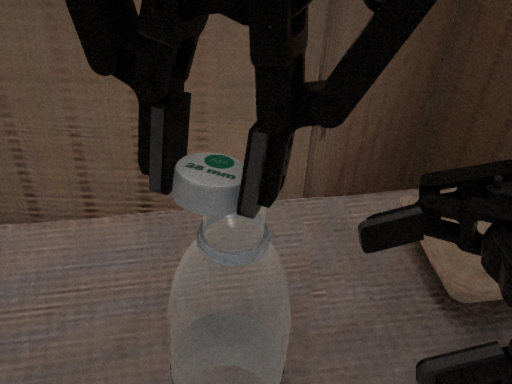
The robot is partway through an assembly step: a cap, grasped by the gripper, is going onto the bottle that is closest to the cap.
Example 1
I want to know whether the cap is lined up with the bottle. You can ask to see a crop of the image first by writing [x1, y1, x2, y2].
[120, 110, 320, 310]
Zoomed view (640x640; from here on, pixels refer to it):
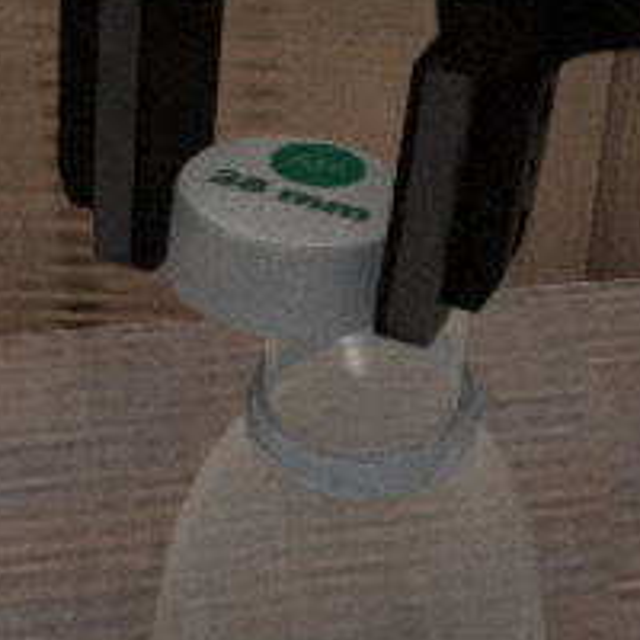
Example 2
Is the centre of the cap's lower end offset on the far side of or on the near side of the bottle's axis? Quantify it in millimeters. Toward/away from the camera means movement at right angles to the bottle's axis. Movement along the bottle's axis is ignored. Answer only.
Far side, 2.2 mm
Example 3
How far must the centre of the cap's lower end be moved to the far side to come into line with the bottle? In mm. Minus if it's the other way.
-2.2
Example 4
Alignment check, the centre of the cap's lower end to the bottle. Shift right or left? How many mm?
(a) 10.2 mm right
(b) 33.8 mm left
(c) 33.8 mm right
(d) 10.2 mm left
a
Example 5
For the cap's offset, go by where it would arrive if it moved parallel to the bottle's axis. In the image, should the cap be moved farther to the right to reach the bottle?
Yes
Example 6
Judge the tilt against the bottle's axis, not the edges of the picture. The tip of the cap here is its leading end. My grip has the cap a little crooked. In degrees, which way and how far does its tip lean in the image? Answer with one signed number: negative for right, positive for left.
5°
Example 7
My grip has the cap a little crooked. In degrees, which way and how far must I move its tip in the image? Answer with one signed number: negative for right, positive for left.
-5°
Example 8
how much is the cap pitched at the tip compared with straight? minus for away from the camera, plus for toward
+10°
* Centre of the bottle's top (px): (367, 316)
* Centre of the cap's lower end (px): (288, 276)
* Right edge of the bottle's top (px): (468, 316)
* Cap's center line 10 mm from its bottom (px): (295, 208)
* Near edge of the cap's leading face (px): (287, 342)
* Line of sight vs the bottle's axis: 48°
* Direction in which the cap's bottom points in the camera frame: [-0.13, 0.86, 0.49]
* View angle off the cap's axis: 60°
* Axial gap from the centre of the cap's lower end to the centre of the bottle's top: 4.8 mm
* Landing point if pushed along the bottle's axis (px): (288, 304)
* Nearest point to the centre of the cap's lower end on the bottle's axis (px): (367, 288)
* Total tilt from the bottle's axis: 12°
